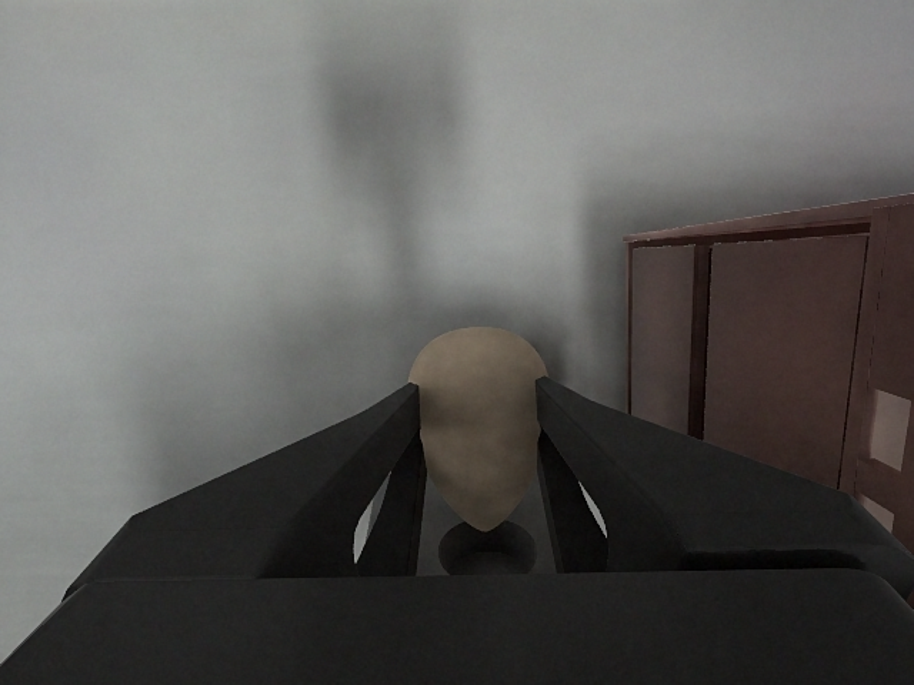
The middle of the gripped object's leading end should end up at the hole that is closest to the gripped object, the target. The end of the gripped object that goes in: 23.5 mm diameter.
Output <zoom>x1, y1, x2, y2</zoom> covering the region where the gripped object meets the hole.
<zoom>260, 250, 670, 660</zoom>
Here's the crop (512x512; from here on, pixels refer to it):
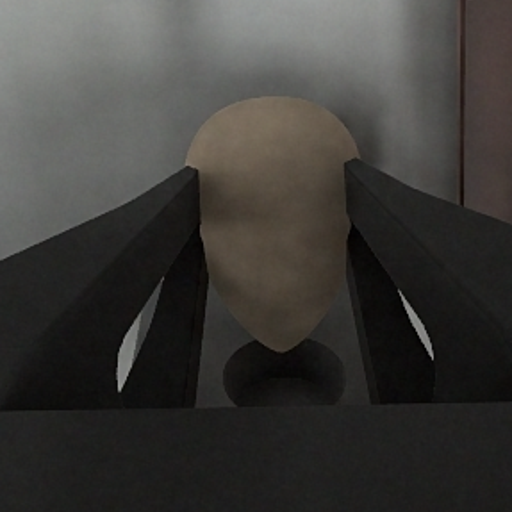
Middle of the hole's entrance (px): (283, 373)
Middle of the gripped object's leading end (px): (281, 351)
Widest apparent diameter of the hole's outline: 124 px
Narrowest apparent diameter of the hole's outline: 87 px
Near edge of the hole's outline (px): (286, 421)
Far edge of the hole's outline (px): (282, 334)
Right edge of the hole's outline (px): (345, 372)
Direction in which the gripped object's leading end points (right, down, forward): [0.05, 1.00, 0.02]
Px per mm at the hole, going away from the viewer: 3.3
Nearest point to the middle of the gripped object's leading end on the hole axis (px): (283, 368)
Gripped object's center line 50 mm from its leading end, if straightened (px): (271, 134)
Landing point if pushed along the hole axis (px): (281, 356)
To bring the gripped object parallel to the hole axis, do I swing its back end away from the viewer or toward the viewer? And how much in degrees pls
Toward, 11 degrees
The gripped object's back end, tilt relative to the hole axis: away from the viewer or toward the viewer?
Away
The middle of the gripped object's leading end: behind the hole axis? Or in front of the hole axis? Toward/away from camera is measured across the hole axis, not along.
Behind
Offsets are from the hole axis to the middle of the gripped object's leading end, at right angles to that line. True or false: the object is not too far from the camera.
False
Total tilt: 11 degrees
